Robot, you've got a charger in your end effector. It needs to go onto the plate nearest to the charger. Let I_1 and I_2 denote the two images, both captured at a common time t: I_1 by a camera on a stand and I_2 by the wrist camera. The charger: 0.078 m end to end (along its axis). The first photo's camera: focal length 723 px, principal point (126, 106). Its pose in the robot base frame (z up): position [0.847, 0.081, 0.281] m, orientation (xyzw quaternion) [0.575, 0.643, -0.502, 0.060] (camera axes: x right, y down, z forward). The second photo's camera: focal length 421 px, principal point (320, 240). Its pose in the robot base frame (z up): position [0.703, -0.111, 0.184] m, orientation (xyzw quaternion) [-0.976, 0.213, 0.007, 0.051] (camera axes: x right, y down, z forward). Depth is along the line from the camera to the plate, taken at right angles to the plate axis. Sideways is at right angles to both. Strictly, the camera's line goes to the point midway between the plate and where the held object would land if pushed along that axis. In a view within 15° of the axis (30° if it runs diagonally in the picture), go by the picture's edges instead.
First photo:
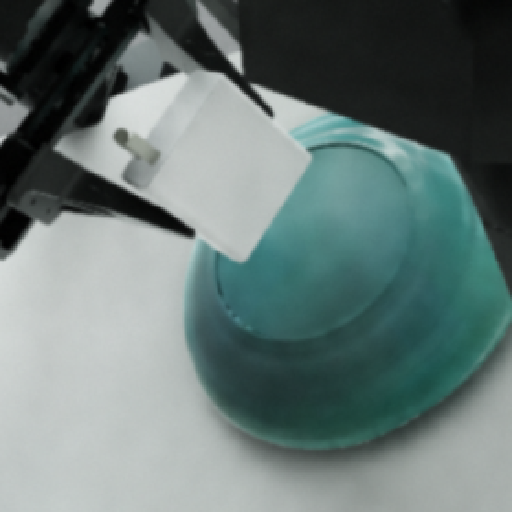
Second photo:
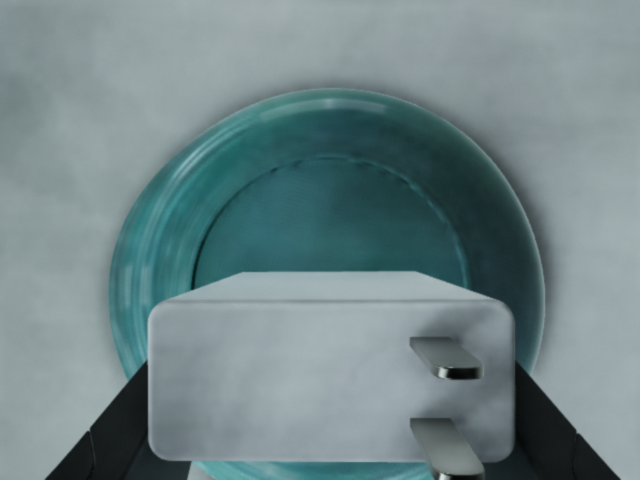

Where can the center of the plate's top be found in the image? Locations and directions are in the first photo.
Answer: (304, 237)

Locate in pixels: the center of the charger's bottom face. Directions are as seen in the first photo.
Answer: (263, 203)

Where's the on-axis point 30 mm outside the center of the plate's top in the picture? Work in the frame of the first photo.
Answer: (268, 204)

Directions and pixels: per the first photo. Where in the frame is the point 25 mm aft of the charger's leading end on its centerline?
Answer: (227, 173)

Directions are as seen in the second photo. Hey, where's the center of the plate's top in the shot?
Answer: (330, 291)

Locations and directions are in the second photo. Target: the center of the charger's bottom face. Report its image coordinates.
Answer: (329, 313)

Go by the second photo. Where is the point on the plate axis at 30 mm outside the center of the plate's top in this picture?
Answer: (329, 294)

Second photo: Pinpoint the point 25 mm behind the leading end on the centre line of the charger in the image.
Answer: (329, 331)

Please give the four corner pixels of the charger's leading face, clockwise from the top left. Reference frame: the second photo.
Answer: (233, 271), (425, 271), (426, 356), (233, 356)

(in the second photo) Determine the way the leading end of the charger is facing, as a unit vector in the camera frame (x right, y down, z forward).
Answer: [0.02, 0.00, 1.00]

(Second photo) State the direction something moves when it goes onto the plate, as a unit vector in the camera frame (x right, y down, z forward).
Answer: [0.04, 0.10, 0.99]

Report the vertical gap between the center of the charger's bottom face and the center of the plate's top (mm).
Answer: 28

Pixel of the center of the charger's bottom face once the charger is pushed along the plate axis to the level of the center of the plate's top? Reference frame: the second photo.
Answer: (330, 308)

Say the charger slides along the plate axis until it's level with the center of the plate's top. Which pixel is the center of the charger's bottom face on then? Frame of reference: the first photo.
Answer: (296, 233)

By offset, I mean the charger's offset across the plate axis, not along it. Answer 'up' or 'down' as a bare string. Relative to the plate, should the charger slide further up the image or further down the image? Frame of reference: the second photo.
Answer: up

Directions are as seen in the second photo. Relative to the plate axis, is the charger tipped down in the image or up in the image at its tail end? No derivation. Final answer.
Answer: Down

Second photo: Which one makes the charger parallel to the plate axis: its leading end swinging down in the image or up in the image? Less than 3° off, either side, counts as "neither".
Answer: Down

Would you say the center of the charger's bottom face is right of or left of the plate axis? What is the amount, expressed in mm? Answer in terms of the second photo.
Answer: 0 mm

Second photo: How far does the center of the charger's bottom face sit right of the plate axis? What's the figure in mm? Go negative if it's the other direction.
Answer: 0
